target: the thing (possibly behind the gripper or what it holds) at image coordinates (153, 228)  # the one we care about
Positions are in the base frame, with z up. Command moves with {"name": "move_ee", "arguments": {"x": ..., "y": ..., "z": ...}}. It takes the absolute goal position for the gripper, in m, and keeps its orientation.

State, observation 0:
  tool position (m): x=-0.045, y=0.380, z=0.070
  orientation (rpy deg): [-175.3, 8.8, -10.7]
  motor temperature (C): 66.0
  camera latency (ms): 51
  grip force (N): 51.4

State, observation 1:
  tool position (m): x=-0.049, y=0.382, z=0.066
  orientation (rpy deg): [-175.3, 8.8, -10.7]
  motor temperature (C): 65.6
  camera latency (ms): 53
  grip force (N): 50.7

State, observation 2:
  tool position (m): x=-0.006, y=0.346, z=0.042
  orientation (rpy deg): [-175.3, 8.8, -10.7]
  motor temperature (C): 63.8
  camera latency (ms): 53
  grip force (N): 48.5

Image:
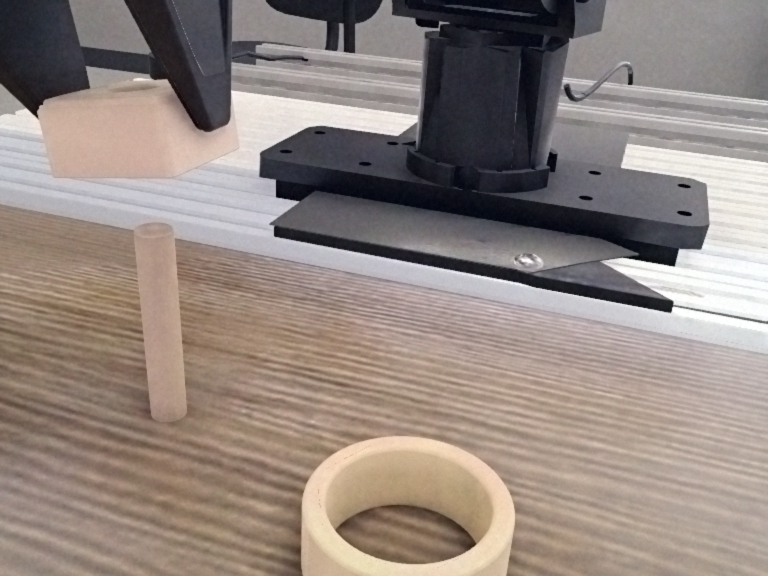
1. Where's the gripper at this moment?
x=-0.006, y=0.346, z=0.042

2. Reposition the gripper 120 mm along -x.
{"name": "move_ee", "arguments": {"x": -0.126, "y": 0.346, "z": 0.042}}
